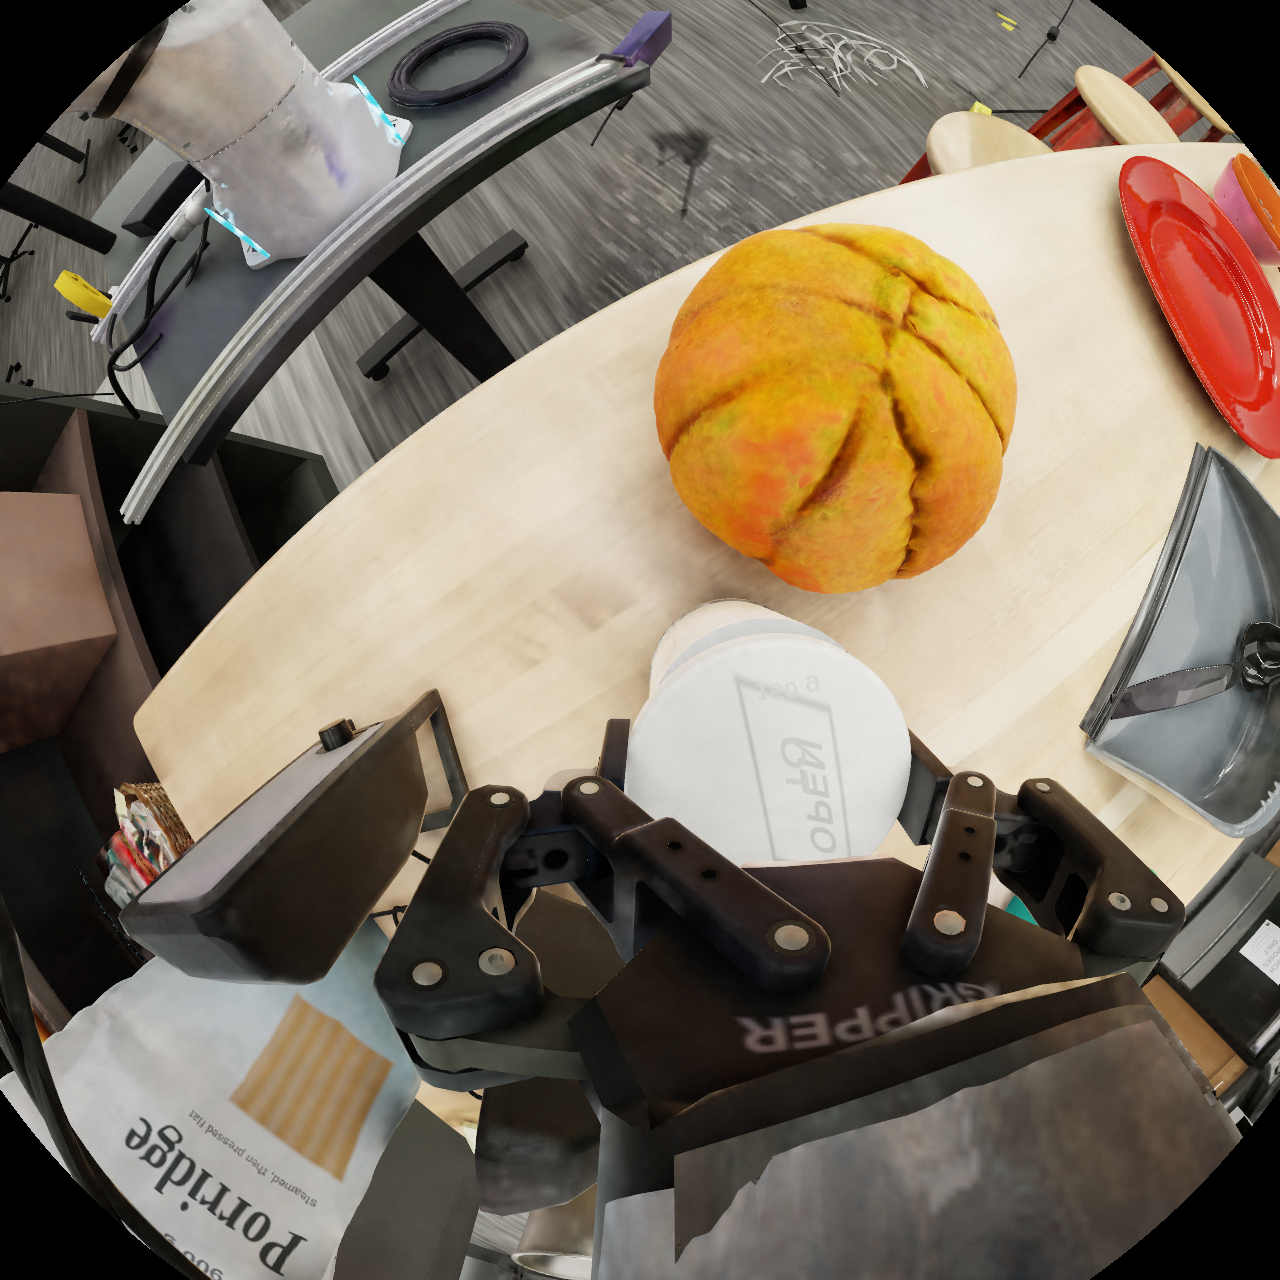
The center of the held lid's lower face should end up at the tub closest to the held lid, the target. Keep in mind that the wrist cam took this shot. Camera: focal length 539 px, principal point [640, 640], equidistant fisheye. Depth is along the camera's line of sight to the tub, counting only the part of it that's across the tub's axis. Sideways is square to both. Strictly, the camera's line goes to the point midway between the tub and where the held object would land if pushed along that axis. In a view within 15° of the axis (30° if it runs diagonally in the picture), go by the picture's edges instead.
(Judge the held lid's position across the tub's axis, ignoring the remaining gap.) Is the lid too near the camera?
No

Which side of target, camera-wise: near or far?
Far.

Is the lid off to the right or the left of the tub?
It's off to the left.

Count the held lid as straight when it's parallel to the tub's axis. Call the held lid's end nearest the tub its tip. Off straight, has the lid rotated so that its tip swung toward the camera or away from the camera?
Toward the camera

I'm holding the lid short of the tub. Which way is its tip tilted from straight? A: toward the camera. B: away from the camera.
A

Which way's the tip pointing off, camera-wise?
Toward the camera.
